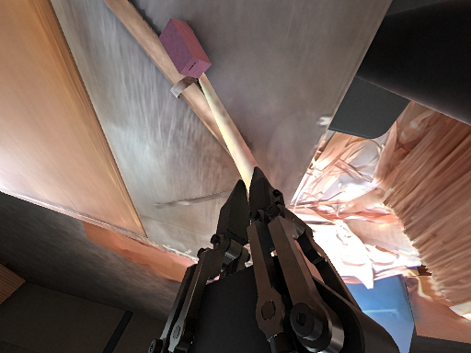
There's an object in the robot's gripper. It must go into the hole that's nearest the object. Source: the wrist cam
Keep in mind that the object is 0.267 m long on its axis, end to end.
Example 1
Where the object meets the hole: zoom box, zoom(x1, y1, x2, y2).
zoom(150, 30, 250, 130)
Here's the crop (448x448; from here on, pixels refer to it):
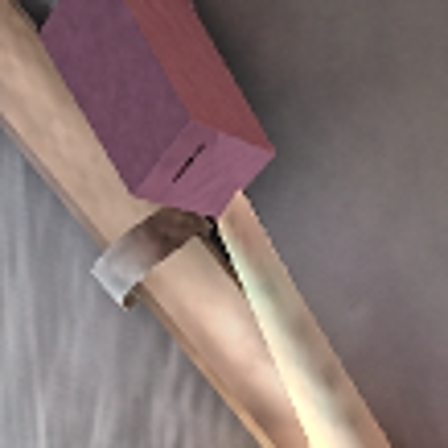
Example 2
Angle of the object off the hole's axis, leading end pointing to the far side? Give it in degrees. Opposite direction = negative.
30
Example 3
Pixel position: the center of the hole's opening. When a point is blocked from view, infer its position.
(188, 163)
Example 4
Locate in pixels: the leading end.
(228, 206)
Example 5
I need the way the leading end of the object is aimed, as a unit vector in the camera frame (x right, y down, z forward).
[-0.37, -0.82, 0.44]
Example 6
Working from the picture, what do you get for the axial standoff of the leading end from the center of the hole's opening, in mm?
14.4 mm
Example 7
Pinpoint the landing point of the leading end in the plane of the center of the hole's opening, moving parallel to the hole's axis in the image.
(202, 161)
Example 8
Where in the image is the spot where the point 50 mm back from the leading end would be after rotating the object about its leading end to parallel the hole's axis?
(315, 358)
